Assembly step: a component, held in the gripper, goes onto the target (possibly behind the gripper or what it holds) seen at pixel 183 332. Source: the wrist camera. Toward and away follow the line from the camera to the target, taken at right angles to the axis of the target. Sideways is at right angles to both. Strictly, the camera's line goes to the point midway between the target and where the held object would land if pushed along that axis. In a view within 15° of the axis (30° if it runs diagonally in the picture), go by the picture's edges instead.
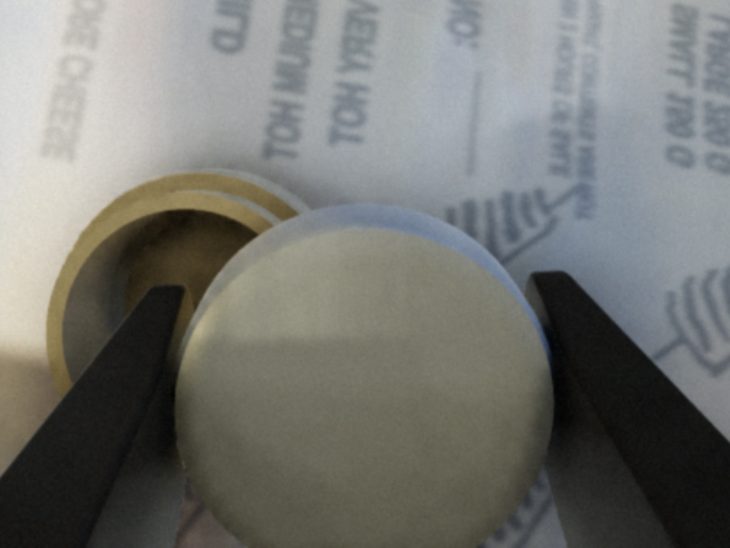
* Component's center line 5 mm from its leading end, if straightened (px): [362, 388]
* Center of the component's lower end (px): [362, 373]
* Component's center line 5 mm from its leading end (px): [364, 397]

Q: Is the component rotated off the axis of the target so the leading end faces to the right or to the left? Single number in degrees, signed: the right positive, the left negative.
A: -6.7

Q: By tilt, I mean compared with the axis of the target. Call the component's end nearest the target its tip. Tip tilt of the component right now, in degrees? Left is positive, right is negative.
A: +6.7°
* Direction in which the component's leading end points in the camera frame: [-0.02, -0.15, 0.99]
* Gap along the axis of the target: 5.7 mm
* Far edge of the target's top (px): [120, 459]
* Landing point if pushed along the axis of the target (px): [362, 358]
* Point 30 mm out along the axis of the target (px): [82, 428]
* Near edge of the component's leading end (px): [445, 220]

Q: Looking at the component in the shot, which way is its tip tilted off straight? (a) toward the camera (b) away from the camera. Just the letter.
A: a
